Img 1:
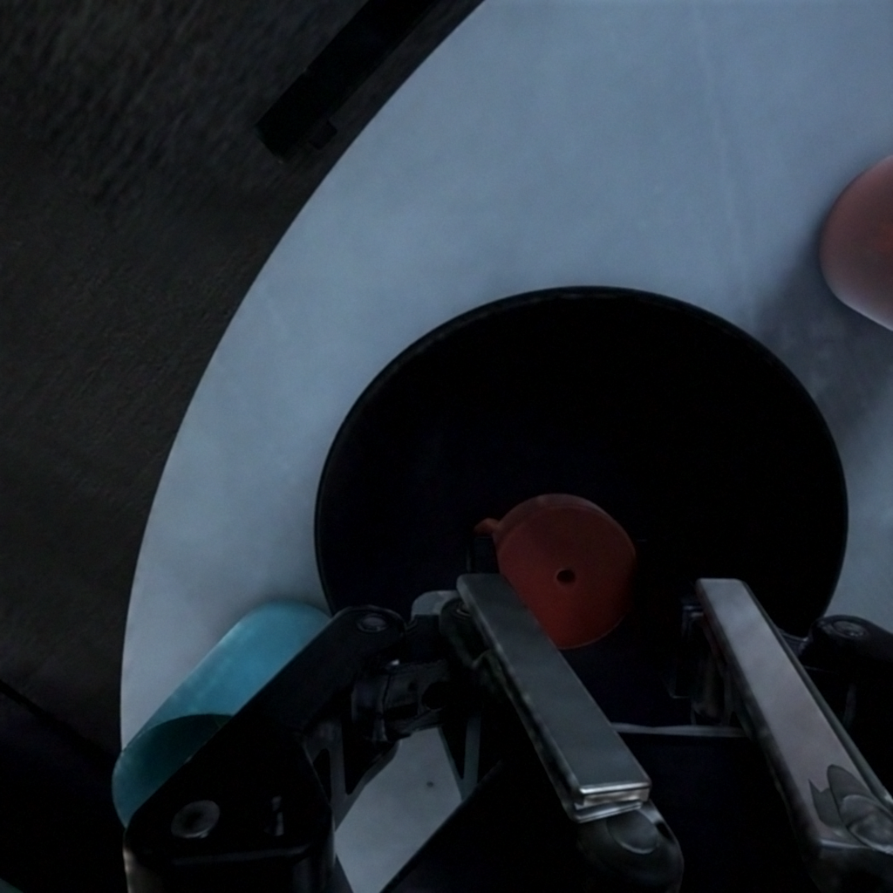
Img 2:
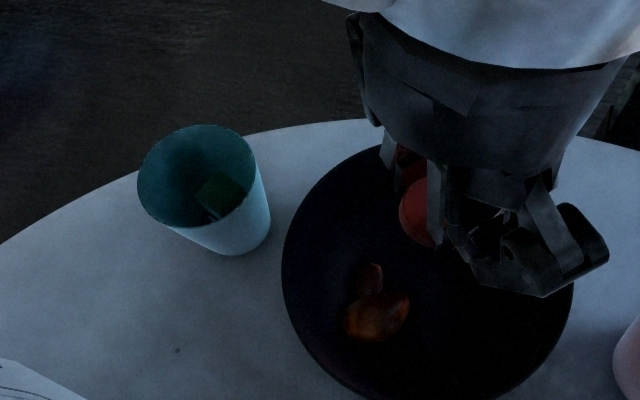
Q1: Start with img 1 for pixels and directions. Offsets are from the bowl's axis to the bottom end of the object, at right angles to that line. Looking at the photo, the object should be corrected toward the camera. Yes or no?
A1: No
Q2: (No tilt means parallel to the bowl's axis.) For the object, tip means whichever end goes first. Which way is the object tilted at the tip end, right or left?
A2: Left
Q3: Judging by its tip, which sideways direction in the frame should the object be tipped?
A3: Right
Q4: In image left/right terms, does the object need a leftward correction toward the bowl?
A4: No
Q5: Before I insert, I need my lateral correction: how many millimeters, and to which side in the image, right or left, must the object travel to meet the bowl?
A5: 5.0 mm, right
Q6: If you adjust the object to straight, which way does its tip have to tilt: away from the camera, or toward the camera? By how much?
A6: Toward the camera, 9 degrees
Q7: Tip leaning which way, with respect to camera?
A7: Away from the camera.
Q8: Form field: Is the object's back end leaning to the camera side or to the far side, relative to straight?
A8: The back end leans 9° to the camera side.
